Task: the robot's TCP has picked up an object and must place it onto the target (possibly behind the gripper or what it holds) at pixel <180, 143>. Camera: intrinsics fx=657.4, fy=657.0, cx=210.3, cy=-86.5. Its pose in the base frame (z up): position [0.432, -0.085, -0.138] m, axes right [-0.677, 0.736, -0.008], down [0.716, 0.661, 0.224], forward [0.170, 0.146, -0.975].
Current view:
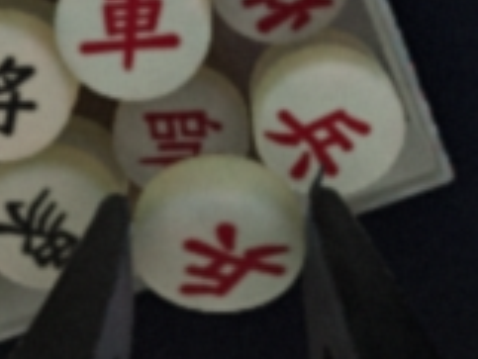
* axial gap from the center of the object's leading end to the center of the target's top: 18.4 mm
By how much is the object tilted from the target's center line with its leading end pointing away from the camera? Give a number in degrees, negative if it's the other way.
-12
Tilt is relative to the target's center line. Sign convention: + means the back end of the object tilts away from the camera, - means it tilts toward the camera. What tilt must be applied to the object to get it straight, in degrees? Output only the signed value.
-12
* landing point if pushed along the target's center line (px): (218, 145)
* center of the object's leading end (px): (218, 210)
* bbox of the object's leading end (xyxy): [137, 149, 298, 264]
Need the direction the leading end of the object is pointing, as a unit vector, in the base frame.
[-0.16, -0.13, -0.98]
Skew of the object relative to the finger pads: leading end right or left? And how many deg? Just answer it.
0°
